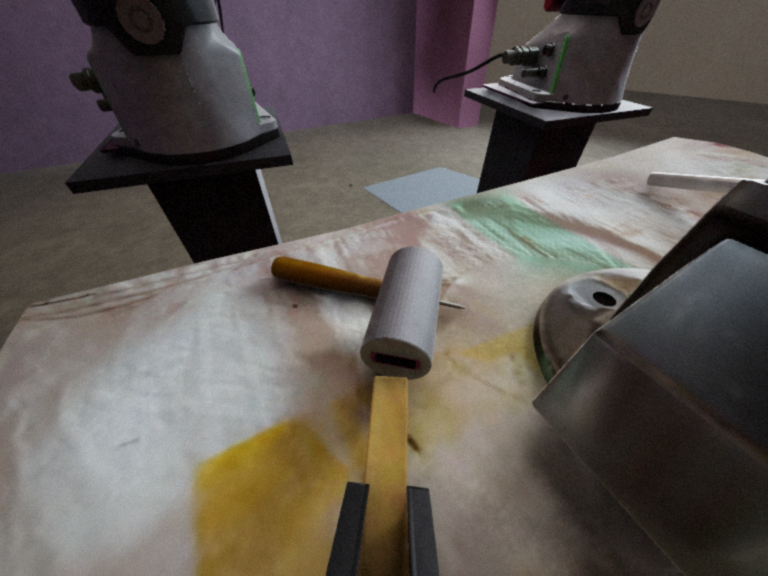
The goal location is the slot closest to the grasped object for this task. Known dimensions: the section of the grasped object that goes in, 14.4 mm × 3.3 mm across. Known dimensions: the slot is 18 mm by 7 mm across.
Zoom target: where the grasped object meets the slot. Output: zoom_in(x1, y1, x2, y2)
zoom_in(300, 300, 570, 570)
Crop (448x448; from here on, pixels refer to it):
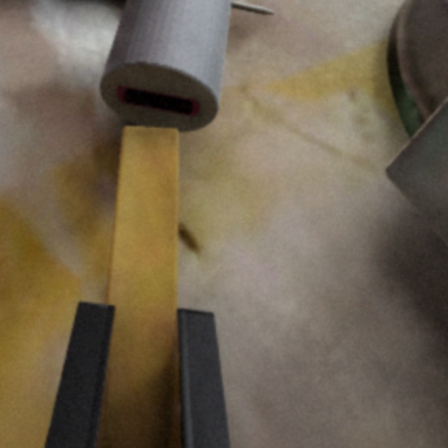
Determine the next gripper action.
Tilt the grasped object's rear end 9° left and 8° toward the camera, pivoting on its leading end. Twist it 3° counterclockwise, as seen from its rear end. Move the grasped object 1.9 mm away from the camera. Then push it straight in.
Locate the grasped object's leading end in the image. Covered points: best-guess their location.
(150, 127)
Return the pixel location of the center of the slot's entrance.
(157, 101)
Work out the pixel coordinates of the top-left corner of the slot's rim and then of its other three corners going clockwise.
(122, 87), (193, 100), (191, 115), (123, 101)
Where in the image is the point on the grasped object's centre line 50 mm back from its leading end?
(136, 400)
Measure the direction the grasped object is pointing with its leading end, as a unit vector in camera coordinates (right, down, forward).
[0.07, -0.80, 0.59]
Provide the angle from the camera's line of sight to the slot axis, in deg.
59°
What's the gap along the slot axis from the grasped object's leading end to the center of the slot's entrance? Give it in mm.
8.6 mm
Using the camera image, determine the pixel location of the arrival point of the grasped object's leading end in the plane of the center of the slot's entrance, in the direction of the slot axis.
(157, 97)
